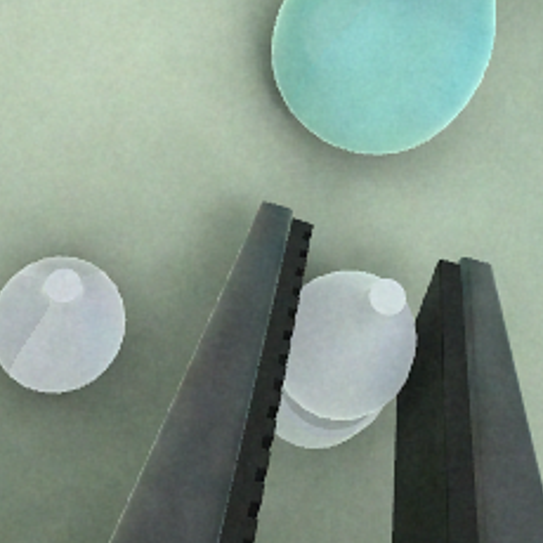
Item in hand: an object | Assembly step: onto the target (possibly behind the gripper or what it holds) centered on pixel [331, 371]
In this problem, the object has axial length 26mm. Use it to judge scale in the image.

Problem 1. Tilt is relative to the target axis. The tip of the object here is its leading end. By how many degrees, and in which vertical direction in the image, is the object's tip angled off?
3° down
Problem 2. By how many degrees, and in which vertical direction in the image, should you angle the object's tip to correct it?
3° up
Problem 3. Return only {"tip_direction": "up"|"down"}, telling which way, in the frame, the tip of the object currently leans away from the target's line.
{"tip_direction": "down"}
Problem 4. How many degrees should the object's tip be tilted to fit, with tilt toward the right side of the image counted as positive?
-2°
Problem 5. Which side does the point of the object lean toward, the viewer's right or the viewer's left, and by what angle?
The viewer's right, 2°
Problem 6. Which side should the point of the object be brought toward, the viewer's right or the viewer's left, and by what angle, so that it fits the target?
The viewer's left, 2°
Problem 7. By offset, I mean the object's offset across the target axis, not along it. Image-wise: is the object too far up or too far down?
Too far up
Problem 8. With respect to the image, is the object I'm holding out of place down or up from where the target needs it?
up
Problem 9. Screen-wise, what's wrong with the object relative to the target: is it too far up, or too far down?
It's too far up on the screen.
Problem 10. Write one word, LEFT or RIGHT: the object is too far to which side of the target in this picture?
LEFT
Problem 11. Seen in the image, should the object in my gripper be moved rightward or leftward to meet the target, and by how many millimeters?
Rightward, 1.9 mm
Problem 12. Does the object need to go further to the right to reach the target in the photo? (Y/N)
Y
